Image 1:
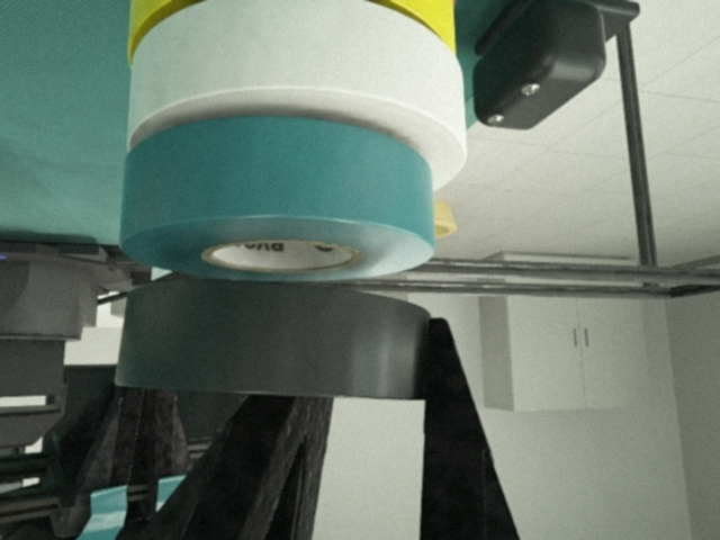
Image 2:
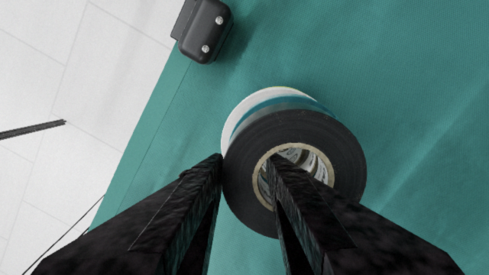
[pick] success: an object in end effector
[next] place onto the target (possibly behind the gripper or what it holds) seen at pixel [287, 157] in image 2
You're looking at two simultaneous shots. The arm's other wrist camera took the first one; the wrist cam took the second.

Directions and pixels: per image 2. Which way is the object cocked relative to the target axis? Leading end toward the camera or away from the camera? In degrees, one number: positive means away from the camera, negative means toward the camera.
-4
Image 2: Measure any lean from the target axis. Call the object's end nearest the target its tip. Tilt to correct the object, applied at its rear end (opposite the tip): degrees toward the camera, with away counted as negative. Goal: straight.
4°
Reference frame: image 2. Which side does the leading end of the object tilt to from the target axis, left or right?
Left
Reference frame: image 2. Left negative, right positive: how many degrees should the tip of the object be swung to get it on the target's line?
2°
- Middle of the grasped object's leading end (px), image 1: (284, 308)
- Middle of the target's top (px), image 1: (283, 258)
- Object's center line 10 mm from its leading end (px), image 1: (281, 352)
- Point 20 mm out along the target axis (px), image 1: (282, 345)
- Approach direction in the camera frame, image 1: [-0.01, -0.98, 0.18]
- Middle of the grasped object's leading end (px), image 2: (287, 164)
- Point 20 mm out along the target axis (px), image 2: (290, 170)
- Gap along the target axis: 12 mm
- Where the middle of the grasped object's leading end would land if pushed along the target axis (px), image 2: (286, 157)
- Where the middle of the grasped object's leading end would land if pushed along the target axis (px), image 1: (285, 258)
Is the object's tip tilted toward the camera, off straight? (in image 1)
No.
